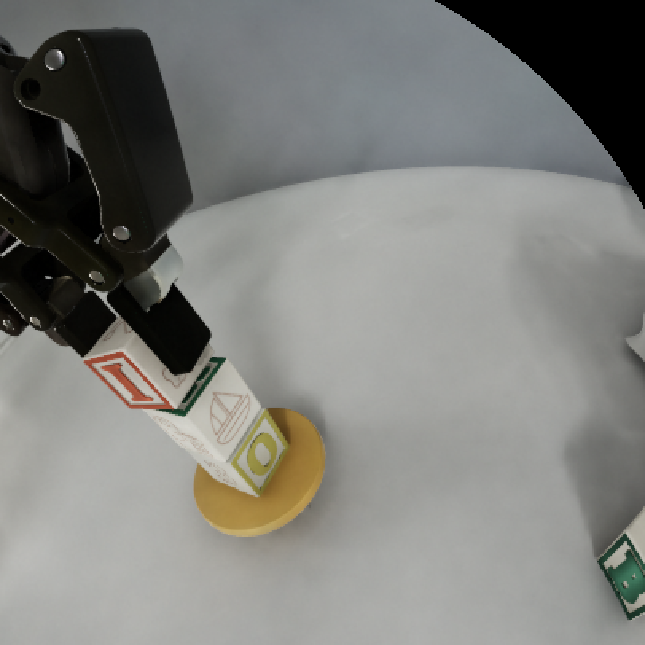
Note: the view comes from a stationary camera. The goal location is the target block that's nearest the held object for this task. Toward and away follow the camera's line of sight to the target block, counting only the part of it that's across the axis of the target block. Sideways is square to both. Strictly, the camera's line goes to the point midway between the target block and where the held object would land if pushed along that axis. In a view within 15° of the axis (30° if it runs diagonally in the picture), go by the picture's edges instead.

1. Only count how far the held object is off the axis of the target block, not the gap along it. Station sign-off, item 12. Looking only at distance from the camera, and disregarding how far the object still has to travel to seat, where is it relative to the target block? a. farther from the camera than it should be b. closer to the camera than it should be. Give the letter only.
a
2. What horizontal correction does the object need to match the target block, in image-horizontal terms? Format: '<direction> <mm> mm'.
right 2.7 mm
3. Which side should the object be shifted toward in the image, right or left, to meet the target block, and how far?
Right, 2.7 mm
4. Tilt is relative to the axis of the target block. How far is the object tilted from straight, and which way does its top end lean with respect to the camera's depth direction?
3 degrees, top end away from the camera
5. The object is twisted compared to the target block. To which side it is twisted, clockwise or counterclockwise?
Counterclockwise
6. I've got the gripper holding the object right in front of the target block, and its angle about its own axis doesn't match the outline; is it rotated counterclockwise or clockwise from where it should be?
It's rotated 7° counterclockwise from where it should be.
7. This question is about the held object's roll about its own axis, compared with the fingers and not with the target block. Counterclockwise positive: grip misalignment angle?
-8°
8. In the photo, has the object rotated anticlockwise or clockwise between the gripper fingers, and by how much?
It has rotated 8° clockwise between the fingers.
